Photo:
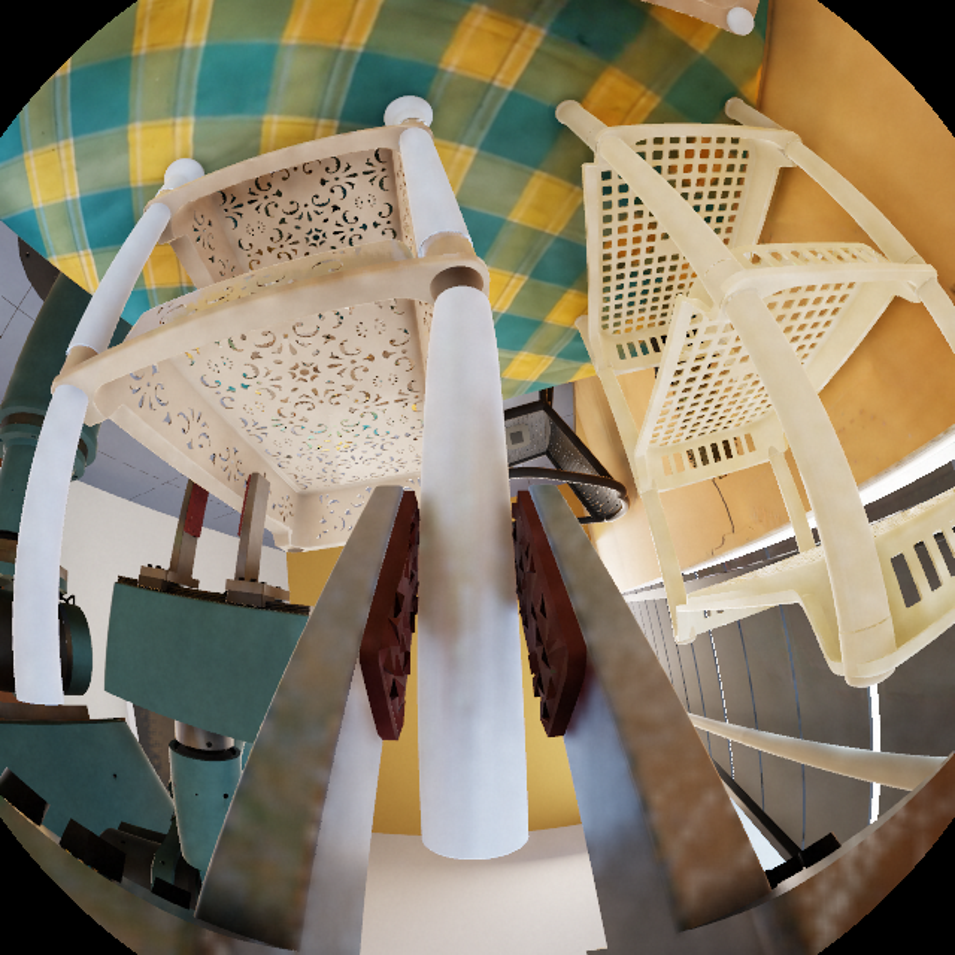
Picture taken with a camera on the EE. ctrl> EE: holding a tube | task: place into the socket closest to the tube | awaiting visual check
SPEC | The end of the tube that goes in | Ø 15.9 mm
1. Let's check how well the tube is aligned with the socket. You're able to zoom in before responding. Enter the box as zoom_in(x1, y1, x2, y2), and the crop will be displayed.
zoom_in(320, 210, 630, 520)
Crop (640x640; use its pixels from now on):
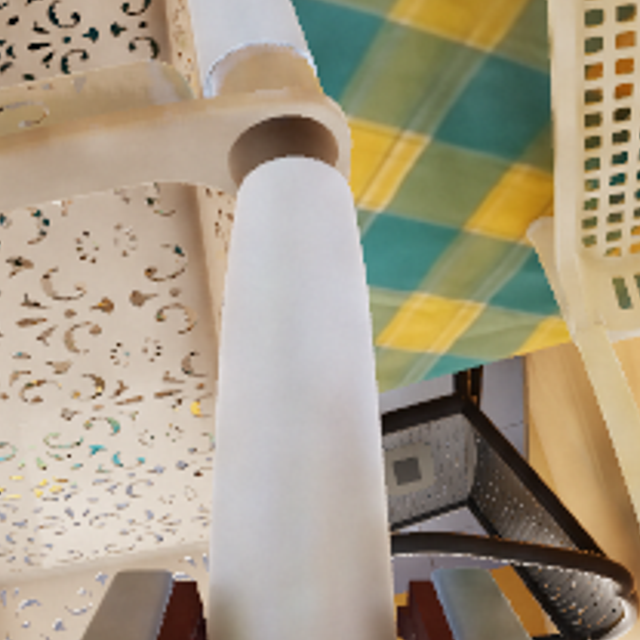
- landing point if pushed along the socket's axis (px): [279, 138]
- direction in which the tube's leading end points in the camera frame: [-0.03, -0.89, 0.45]

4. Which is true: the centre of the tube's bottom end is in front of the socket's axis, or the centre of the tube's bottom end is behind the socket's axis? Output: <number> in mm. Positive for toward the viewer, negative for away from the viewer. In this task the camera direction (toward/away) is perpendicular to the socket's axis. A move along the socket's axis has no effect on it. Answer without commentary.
3.9

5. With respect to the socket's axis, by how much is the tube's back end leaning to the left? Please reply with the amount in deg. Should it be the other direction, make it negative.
8

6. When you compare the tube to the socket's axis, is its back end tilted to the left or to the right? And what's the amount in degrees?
8° left
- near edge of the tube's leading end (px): [284, 155]
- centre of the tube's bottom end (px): [294, 200]
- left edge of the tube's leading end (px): [238, 208]
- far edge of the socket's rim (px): [292, 196]
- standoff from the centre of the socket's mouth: 13.2 mm

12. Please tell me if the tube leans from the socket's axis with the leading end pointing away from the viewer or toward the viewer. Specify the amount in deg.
6° away
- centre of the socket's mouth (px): [283, 158]
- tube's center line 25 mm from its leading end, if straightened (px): [330, 348]
